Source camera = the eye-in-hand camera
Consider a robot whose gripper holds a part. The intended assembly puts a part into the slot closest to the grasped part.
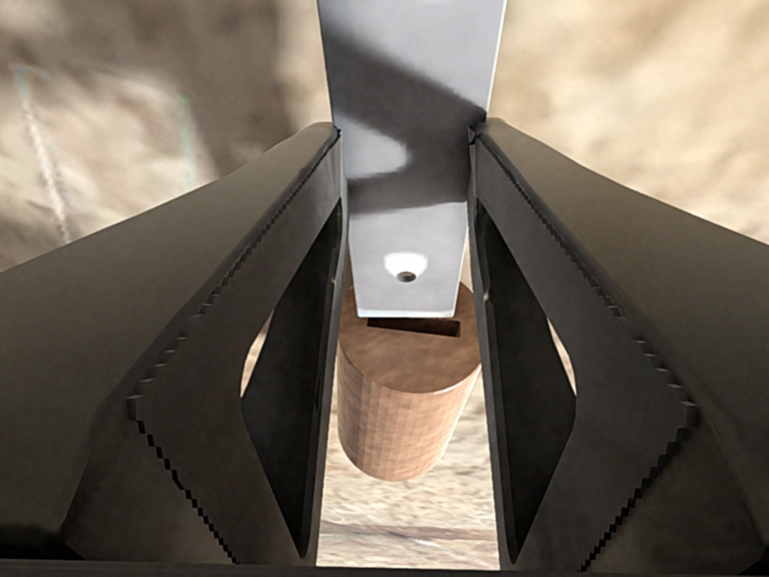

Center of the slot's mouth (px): (413, 323)
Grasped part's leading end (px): (405, 310)
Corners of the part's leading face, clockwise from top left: (358, 302), (452, 302), (453, 318), (357, 317)
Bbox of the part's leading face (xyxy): [357, 302, 453, 318]
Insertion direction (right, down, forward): [-0.06, 0.58, 0.81]
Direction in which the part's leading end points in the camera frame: [0.02, 0.53, 0.85]
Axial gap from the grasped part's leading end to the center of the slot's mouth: 6 mm
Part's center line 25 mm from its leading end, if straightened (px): (417, 241)
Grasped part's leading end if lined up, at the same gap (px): (416, 311)
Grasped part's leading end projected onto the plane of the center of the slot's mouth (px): (403, 322)

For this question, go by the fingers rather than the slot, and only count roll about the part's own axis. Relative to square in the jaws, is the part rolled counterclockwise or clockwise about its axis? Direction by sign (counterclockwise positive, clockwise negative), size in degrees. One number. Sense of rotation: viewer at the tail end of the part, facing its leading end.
0.3

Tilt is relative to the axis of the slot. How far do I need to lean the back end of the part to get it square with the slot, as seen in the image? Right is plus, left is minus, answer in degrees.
4.1°

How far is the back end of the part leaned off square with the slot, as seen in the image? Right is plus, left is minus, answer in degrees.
-4.1°

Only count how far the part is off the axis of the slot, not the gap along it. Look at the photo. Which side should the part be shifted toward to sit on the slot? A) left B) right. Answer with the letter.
B

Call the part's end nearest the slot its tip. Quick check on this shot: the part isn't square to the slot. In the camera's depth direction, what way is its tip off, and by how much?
Away from the camera, 4.7°

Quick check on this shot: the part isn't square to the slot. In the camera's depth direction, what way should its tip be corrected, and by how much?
Toward the camera, 4.7°

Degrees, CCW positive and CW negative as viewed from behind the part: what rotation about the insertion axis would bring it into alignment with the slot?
-4.8°

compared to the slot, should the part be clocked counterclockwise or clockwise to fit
clockwise
